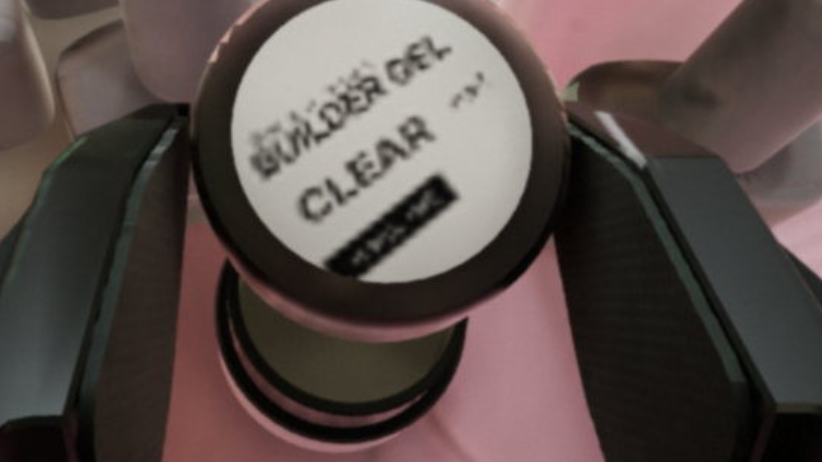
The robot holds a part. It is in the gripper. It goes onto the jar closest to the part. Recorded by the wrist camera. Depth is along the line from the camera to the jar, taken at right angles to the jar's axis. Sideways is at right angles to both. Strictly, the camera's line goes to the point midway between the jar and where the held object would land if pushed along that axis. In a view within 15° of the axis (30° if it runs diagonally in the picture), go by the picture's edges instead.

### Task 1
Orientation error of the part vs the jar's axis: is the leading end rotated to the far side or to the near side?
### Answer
Far side
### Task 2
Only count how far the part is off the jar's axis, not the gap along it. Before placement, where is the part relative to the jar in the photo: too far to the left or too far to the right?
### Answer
It's too far to the left.
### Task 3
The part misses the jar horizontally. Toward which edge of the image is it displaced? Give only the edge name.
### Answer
left
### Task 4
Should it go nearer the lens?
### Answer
Yes
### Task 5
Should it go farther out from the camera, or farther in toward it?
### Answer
Farther in toward the camera, 5.9 mm.
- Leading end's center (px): (371, 170)
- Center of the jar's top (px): (349, 286)
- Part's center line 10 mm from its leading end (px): (379, 146)
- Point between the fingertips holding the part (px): (368, 126)
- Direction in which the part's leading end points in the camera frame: [-0.03, 0.35, 0.94]
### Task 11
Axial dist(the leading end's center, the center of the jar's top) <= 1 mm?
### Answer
No
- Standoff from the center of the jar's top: 26.2 mm
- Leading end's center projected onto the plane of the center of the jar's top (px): (346, 238)
